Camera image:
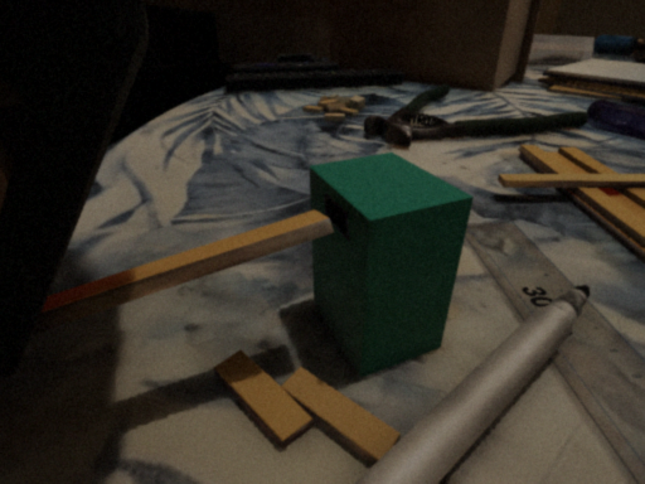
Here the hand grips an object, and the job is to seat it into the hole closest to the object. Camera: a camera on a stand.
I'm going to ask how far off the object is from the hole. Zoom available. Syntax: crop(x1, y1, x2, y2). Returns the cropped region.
crop(170, 150, 370, 350)
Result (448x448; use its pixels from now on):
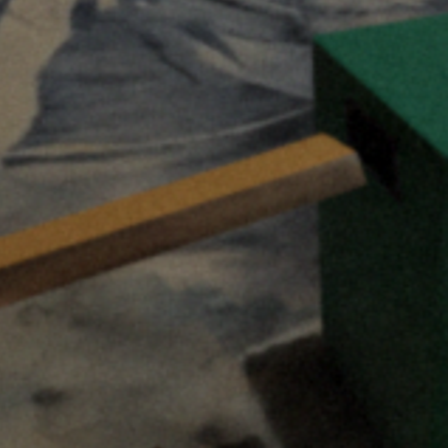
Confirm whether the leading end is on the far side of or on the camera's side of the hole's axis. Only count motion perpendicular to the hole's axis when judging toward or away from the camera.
Camera's side
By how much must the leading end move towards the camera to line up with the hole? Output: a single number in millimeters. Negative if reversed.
-1.8
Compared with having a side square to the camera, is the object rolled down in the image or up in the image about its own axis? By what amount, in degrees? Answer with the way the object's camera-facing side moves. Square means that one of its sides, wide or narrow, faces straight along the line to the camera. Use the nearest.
20° down
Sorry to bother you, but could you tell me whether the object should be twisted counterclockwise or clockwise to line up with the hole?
Clockwise
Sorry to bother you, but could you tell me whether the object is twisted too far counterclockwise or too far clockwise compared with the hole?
Counterclockwise
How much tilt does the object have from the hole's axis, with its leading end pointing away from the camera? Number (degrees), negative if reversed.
-2
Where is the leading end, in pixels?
[345, 156]
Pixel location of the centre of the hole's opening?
[372, 146]
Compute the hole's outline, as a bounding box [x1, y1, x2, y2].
[350, 104, 396, 195]
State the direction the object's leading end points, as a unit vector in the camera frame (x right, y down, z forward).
[0.90, -0.32, 0.29]
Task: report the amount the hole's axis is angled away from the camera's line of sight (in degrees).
68
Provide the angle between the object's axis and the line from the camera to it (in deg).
72
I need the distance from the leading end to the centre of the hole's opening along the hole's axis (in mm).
4.5
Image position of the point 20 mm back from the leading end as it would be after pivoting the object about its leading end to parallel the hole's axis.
[185, 192]
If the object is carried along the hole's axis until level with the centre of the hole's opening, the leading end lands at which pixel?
[378, 149]
